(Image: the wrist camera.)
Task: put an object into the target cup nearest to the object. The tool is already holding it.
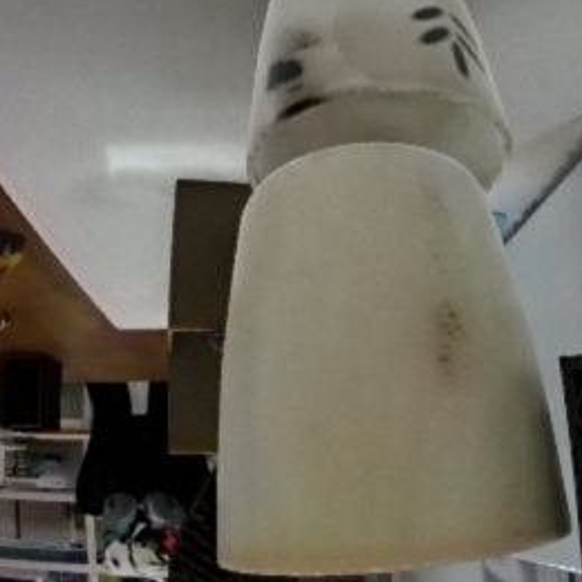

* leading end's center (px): [364, 211]
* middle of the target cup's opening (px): [381, 172]
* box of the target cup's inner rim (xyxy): [254, 93, 504, 227]
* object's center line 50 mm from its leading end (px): [380, 387]
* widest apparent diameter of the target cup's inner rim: 251 px
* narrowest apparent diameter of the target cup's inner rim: 132 px
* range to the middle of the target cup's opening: 17.2 cm
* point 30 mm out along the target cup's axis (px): [389, 262]
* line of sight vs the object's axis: 58.5 deg
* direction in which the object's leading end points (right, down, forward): [-0.09, -0.93, 0.35]
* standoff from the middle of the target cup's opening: 17.2 mm
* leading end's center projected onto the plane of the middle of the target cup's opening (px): [360, 159]
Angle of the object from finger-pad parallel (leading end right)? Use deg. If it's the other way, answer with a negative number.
0.8
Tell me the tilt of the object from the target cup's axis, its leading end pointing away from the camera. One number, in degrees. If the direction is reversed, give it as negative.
4.0
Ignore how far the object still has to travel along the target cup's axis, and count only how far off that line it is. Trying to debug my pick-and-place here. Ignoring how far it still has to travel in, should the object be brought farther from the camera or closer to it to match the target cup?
Farther
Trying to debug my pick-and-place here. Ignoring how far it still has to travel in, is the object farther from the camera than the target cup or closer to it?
Closer
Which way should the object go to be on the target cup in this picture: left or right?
right
